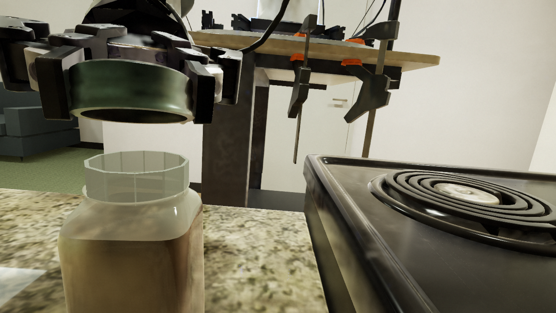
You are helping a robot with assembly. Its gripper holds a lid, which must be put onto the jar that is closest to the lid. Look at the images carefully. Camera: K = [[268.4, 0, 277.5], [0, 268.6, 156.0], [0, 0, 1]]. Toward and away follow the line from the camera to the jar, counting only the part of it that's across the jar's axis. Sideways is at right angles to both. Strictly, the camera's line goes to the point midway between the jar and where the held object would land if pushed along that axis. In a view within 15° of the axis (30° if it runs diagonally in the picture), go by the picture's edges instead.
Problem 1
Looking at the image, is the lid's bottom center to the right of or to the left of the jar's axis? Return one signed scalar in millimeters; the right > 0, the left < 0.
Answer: -0.2
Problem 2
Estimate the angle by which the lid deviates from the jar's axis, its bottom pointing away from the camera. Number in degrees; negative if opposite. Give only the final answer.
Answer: -14
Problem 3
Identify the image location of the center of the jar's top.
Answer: (140, 160)
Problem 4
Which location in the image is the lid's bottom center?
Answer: (138, 117)
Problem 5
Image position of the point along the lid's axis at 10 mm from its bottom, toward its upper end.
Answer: (137, 92)
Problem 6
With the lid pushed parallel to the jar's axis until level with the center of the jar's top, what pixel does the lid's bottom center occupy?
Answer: (139, 160)
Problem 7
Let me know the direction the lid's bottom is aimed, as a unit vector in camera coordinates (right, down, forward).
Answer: [0.02, 1.00, 0.00]
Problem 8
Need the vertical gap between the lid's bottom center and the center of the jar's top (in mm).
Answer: 17.8
